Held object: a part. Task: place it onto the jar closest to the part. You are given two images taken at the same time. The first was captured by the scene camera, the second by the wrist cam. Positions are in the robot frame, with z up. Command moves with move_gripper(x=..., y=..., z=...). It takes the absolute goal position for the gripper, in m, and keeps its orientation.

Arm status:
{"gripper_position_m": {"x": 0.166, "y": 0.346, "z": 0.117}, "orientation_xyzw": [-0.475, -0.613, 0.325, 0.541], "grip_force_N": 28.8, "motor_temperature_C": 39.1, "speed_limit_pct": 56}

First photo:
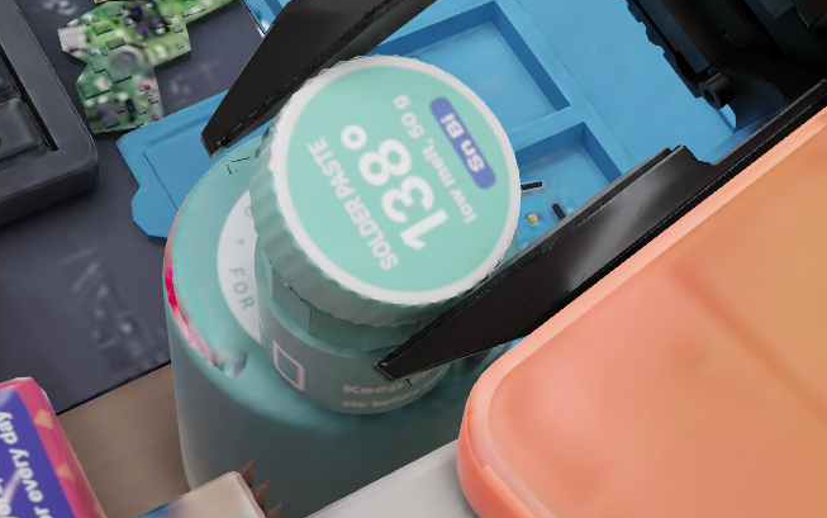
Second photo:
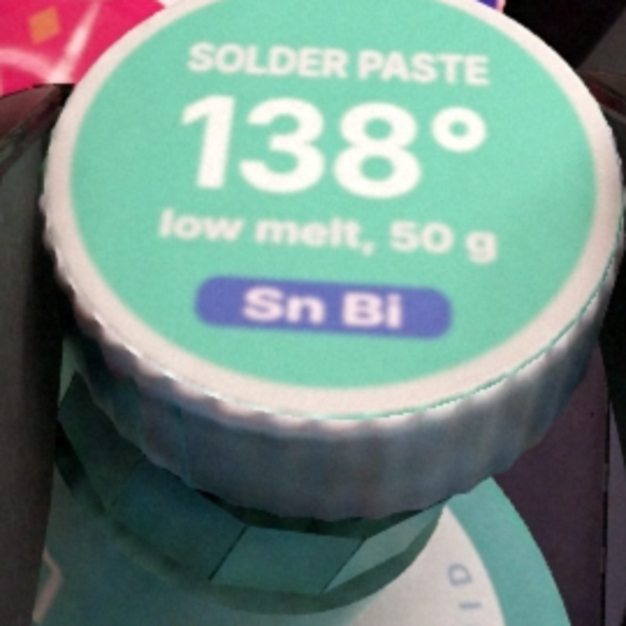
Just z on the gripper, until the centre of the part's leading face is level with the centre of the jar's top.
move_gripper(x=0.166, y=0.346, z=0.109)
